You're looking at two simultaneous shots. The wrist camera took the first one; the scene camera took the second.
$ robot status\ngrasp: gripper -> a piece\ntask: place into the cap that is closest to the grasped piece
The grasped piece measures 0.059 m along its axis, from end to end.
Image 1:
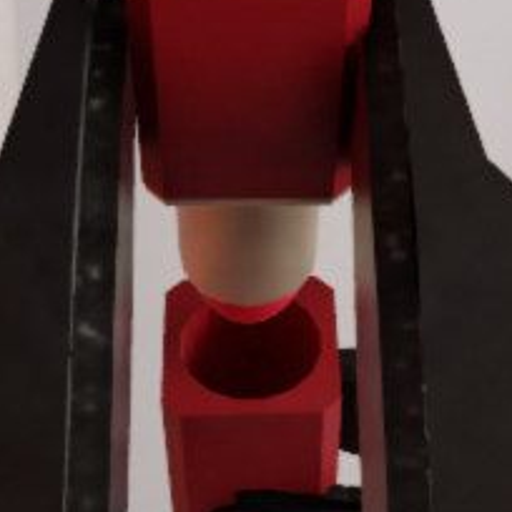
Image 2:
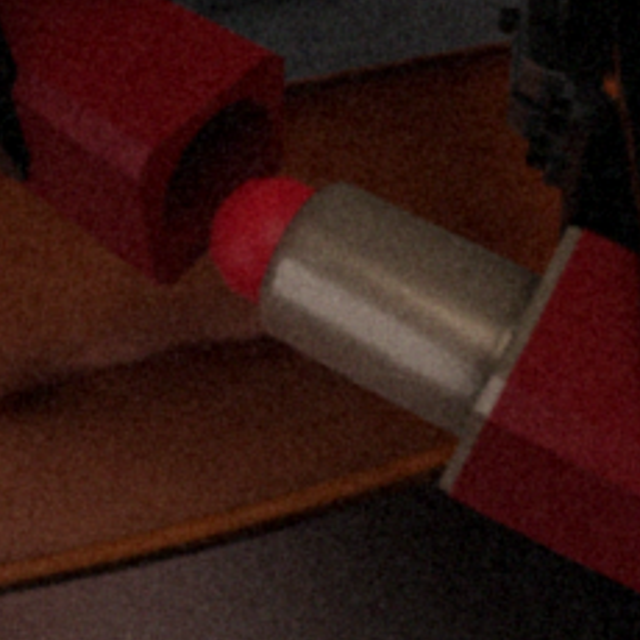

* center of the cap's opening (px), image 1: [250, 342]
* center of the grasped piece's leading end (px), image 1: [248, 299]
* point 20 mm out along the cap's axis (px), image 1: [248, 225]
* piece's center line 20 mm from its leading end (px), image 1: [248, 189]
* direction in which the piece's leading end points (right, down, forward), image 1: [-0.05, 0.62, 0.79]
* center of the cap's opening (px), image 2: [219, 173]
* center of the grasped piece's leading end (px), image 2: [224, 214]
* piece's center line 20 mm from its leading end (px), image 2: [409, 310]
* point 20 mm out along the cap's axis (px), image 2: [387, 276]
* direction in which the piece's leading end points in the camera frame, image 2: [-0.84, -0.41, 0.35]
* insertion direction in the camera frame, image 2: [-0.79, -0.48, 0.39]
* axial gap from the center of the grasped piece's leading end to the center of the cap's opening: 3.7 mm
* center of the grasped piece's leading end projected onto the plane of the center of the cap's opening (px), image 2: [195, 195]
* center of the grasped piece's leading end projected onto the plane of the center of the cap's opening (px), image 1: [248, 319]
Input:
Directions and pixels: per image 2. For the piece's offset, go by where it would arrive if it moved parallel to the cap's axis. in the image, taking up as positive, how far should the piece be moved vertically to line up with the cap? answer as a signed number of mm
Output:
+3.2 mm
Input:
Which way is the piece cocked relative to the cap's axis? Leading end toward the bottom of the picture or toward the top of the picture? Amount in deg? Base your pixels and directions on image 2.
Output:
5° down
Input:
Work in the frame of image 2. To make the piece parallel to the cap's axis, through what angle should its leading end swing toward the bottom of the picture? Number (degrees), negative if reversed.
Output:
-5
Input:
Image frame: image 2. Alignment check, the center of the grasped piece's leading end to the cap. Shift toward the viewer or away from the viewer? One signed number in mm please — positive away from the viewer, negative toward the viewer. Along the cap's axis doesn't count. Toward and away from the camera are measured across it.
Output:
1.7
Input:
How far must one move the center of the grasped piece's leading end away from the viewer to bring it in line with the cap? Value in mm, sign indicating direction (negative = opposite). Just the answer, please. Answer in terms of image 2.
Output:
1.7
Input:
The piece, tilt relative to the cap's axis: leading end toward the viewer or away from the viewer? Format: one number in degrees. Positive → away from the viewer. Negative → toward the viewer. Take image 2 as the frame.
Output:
-2
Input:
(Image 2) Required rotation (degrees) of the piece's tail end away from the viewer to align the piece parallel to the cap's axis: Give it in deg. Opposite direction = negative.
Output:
-2
